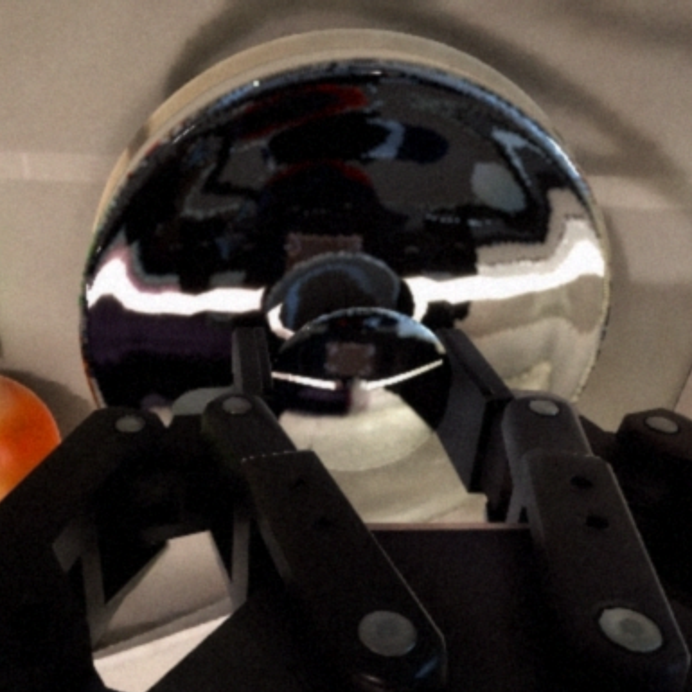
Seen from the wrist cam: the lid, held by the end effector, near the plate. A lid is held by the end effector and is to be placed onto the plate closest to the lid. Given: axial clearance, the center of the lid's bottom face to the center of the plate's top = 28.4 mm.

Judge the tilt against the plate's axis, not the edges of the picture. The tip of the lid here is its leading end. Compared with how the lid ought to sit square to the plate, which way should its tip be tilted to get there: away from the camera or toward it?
Toward it
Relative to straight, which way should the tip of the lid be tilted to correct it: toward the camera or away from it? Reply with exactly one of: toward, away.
toward
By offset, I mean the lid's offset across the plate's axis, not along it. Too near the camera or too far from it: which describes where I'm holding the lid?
Too near the camera.
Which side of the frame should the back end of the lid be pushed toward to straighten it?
Left
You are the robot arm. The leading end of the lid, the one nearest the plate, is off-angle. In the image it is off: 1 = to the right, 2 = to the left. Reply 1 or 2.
2
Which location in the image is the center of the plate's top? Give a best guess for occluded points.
[336, 308]
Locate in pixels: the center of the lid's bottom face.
[334, 317]
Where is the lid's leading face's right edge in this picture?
[583, 292]
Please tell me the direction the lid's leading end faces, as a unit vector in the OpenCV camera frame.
[-0.01, -0.51, 0.86]
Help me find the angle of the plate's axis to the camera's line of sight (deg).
27
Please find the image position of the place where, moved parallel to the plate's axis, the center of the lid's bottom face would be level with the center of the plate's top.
[333, 272]
